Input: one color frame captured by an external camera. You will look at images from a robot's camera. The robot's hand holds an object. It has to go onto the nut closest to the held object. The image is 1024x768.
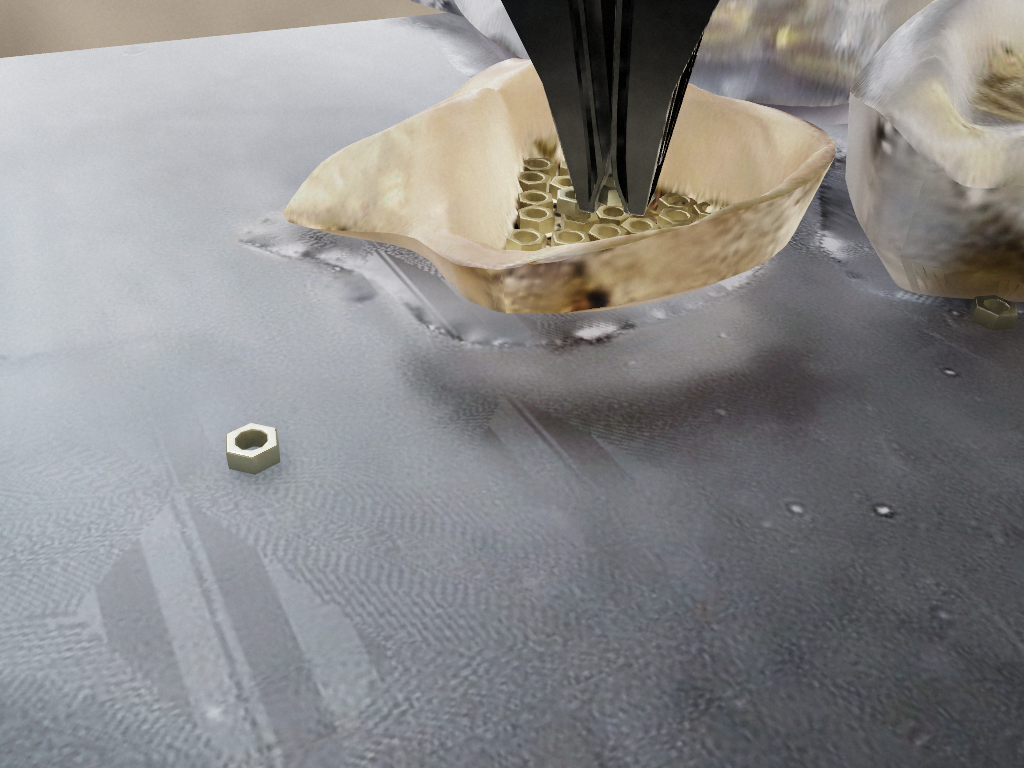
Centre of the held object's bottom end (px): (612, 197)
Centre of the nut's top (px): (608, 231)
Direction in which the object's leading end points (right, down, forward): [0.00, 0.78, 0.63]
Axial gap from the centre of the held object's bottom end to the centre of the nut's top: 8 mm
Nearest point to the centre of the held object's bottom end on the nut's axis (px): (611, 196)
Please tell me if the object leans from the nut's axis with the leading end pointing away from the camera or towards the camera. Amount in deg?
Away, 3°
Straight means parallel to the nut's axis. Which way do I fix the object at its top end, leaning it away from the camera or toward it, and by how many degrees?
Away from the camera, 3°
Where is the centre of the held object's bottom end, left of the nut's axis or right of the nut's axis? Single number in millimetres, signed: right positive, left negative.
0
